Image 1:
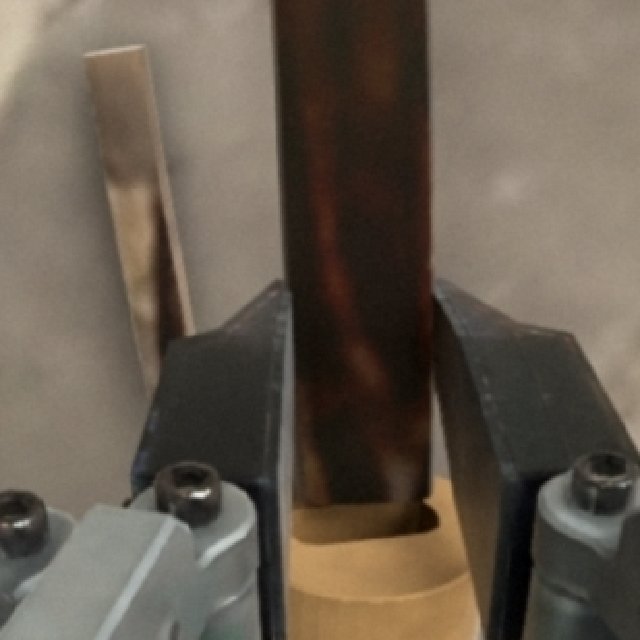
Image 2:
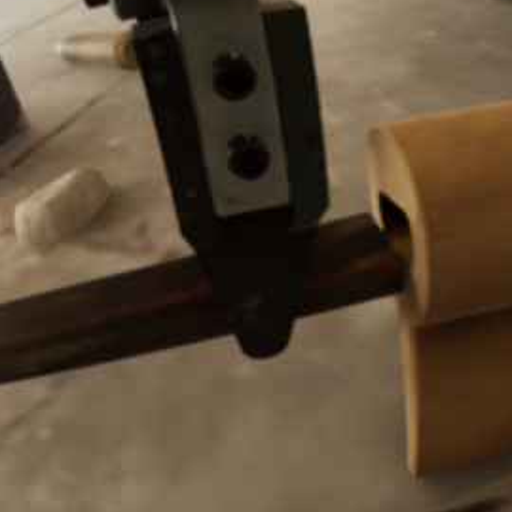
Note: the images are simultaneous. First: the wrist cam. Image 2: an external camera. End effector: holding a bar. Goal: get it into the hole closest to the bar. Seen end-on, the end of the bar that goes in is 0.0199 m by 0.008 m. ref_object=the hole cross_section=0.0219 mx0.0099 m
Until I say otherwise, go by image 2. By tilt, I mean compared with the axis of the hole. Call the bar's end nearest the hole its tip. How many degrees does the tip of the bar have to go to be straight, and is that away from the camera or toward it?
4.6°, toward the camera
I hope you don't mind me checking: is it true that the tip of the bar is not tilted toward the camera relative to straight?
Yes
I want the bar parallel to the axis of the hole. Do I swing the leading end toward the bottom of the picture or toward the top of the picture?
down
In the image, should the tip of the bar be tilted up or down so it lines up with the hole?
down
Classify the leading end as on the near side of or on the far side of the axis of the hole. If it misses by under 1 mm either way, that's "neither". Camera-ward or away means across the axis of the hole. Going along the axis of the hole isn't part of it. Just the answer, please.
far side
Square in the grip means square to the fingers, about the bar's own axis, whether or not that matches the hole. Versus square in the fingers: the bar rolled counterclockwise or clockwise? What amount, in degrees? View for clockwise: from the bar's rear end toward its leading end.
0.7° clockwise
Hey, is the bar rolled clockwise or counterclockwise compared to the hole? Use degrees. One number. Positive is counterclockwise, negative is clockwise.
-15.4
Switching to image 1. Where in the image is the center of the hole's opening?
(363, 520)
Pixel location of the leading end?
(364, 489)
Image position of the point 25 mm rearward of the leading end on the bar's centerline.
(361, 331)
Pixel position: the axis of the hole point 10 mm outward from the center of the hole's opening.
(368, 459)
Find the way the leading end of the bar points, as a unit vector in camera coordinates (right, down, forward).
[0.05, 0.98, 0.20]
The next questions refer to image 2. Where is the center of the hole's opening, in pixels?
(395, 226)
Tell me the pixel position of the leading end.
(384, 250)
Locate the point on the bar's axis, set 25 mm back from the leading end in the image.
(258, 280)
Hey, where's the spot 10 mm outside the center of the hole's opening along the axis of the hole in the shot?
(344, 236)
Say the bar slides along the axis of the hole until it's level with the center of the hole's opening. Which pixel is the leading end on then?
(396, 247)
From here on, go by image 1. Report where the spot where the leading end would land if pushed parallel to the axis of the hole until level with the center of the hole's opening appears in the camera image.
(363, 503)
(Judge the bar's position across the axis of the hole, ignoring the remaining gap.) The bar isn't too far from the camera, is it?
Yes, it is.
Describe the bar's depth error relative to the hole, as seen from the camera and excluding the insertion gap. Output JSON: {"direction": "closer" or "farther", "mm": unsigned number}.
{"direction": "farther", "mm": 4.8}
